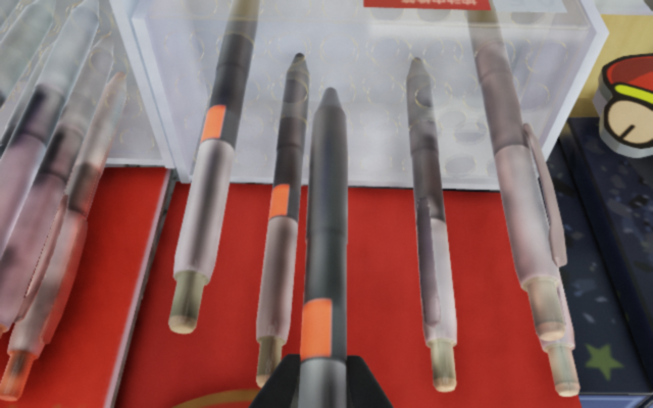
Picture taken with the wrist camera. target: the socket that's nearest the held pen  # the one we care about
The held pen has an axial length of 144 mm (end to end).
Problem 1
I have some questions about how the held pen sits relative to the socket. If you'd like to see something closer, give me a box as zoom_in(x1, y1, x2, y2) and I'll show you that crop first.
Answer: zoom_in(270, 0, 420, 150)
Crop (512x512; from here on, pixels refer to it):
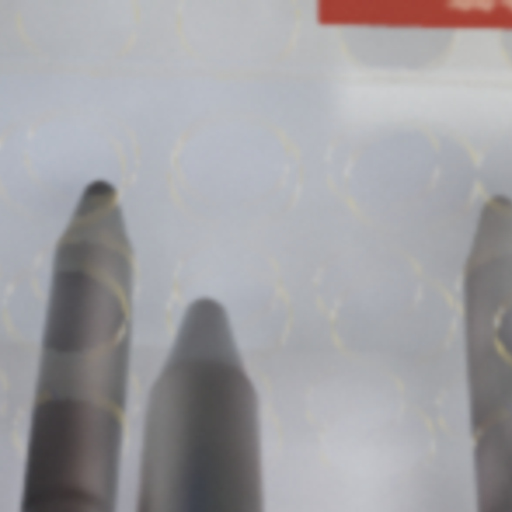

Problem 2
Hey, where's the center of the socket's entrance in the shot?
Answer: [235, 180]

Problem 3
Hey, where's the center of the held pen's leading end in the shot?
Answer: [205, 307]

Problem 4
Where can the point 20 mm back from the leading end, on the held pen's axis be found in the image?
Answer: [201, 458]

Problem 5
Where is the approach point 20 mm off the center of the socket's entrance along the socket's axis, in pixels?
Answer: [233, 310]

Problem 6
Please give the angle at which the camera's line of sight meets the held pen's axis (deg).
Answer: 39°

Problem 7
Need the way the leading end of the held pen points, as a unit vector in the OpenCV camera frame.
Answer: [0.02, -0.78, 0.62]

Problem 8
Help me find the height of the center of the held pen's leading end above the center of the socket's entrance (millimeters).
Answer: 16.8 mm

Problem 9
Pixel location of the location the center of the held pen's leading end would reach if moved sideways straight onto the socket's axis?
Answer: [234, 287]

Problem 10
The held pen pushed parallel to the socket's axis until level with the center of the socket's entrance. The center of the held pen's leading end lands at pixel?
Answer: [208, 200]

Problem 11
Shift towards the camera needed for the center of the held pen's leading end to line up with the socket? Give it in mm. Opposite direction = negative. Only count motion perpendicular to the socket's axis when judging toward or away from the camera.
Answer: 2.3

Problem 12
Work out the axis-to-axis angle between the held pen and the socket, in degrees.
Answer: 1°
